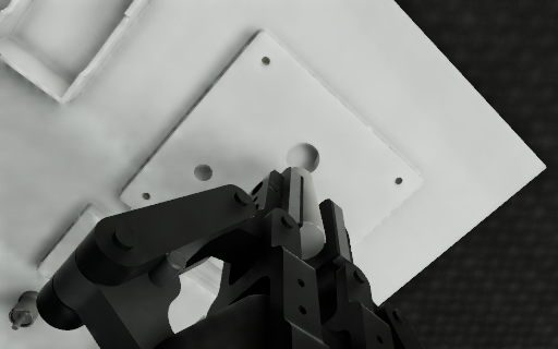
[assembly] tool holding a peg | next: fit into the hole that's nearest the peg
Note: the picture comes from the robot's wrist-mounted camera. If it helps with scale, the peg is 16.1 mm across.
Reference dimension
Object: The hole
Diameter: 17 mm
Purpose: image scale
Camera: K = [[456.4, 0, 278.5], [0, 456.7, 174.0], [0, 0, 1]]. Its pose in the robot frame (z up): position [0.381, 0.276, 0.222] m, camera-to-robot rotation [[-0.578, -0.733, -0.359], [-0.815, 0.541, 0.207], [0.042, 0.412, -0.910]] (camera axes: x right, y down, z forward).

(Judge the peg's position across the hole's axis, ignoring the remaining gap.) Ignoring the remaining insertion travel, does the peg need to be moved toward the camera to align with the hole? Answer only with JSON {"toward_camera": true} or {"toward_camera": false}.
{"toward_camera": true}
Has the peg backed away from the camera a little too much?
Yes
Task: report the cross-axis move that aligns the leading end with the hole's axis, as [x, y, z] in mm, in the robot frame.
[0.5, -5.8, 0.0]
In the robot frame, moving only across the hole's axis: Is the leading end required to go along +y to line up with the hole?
No
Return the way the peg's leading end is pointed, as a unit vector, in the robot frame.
[-0.01, -0.01, -1.00]
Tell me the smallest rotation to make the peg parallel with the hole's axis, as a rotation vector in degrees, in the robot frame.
[1, 0, 0]
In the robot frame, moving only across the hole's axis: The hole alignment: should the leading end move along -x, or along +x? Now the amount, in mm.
1 mm +x
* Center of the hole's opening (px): [302, 159]
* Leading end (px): [295, 182]
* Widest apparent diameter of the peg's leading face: 35 px
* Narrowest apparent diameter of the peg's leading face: 31 px
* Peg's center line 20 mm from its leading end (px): [298, 203]
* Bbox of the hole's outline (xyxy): [284, 143, 319, 175]
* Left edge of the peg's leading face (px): [278, 185]
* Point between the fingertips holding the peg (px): [298, 210]
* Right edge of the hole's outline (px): [319, 155]
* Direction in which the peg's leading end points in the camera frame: [-0.03, -0.42, 0.91]
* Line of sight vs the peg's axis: 26°
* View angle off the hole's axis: 23°
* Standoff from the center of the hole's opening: 18 mm
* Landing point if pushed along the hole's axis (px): [292, 166]
